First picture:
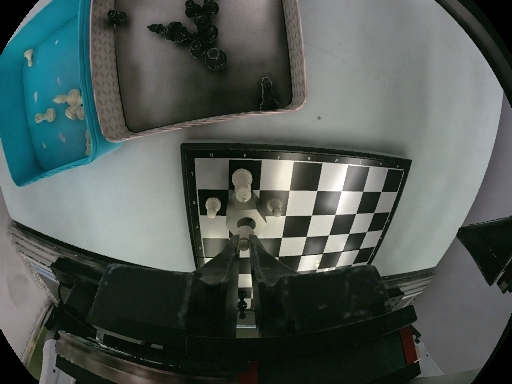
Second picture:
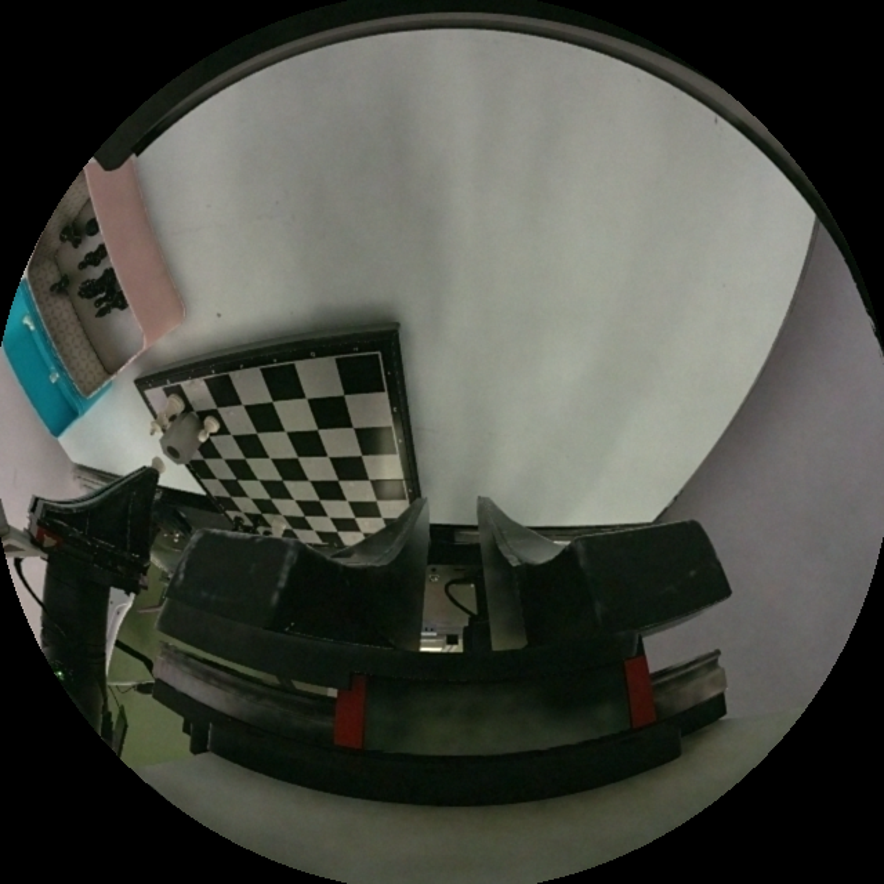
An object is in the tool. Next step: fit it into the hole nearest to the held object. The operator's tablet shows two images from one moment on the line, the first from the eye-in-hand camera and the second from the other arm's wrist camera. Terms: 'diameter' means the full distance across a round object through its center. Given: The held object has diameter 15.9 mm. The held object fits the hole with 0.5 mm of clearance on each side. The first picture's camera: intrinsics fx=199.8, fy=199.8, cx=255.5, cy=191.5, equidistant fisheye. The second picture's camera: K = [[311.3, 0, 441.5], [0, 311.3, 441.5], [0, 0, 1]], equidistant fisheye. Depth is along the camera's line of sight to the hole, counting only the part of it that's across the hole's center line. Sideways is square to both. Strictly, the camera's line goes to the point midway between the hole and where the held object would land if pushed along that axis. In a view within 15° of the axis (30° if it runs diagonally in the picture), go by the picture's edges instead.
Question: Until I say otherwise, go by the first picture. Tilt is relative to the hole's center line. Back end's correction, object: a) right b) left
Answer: a
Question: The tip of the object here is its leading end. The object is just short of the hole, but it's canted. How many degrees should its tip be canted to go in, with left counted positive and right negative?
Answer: +4.4°
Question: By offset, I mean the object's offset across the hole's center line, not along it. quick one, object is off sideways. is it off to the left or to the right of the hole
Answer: to the left
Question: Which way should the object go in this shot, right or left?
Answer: It should go right.
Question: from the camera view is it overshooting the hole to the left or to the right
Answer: to the left
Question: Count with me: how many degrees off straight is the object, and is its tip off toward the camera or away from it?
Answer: 16.5 degrees, away from the camera.
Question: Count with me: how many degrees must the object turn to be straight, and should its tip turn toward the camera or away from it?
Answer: 16.5 degrees, toward the camera.
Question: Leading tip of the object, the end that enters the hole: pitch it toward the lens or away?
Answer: Toward the lens
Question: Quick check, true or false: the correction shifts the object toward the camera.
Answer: False
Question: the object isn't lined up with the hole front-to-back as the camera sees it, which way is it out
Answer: forward, toward the camera
